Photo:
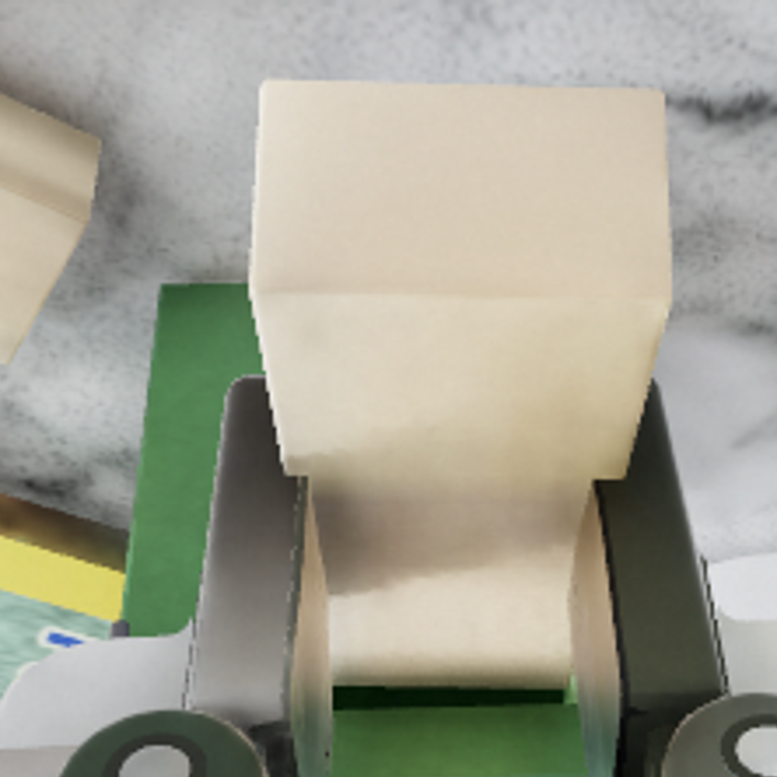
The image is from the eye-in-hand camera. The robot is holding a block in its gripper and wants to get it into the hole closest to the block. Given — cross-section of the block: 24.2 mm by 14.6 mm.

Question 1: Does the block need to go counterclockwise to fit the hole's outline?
Yes

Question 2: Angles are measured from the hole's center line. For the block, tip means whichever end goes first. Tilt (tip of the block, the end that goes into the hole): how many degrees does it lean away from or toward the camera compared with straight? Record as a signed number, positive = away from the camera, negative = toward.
19°

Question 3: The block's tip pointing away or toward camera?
away

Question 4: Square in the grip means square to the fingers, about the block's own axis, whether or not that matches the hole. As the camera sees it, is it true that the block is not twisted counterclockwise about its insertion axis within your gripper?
Yes

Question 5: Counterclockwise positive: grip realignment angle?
+2°

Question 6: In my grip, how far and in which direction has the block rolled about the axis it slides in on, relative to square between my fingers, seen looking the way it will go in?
2° clockwise
